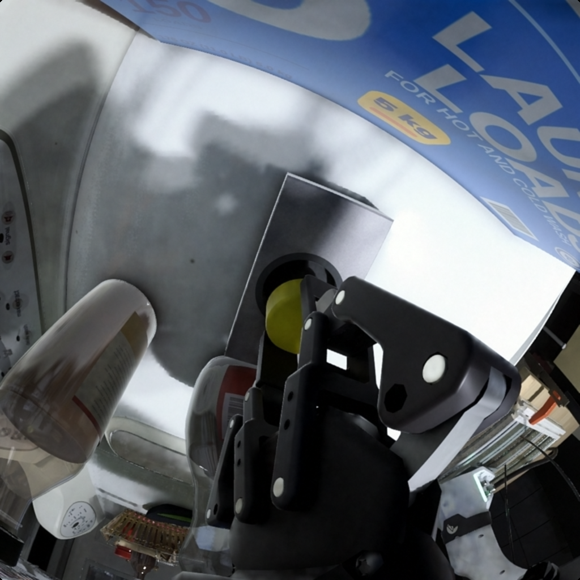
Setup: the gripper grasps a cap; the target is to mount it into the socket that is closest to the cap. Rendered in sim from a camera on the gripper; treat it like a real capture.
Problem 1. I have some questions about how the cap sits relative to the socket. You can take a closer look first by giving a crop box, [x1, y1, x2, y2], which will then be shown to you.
[210, 220, 370, 380]
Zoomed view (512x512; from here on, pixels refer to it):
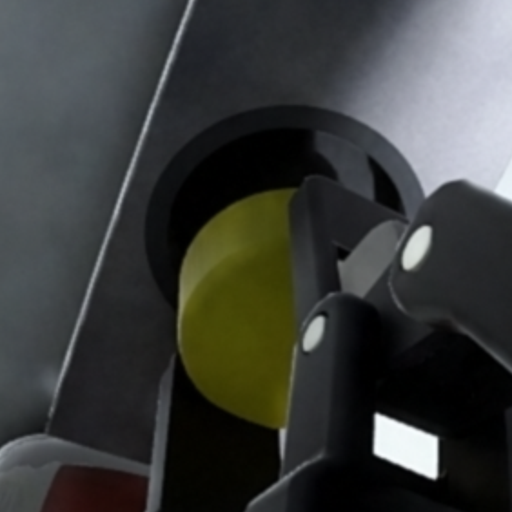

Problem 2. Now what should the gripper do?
Swing the cap's tail end 2.0° towards the camera, pivoting on its leading end. Shift the cap 6.5 mm towards the camera. Then push it straight in.

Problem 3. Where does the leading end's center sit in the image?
(291, 286)

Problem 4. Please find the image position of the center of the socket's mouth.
(288, 240)

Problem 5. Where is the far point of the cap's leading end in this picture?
(298, 373)

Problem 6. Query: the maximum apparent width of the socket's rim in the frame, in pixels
240 px

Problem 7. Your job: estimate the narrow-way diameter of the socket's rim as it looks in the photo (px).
211 px

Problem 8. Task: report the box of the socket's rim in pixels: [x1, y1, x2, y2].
[167, 127, 406, 340]

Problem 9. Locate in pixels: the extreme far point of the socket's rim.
(296, 339)

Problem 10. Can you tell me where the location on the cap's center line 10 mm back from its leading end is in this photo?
(294, 319)

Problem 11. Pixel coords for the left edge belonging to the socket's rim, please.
(168, 250)

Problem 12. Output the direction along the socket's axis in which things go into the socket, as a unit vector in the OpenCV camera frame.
[-0.01, -0.46, 0.89]

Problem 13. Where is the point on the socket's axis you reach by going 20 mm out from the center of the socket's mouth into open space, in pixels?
(293, 299)

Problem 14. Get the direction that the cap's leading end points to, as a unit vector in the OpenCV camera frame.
[-0.03, -0.49, 0.87]

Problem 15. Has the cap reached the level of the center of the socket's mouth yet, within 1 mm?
no

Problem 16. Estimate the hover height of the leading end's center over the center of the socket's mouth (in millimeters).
5.4 mm

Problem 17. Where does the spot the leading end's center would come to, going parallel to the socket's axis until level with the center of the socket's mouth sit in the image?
(289, 271)

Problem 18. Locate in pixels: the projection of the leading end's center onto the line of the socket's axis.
(289, 255)
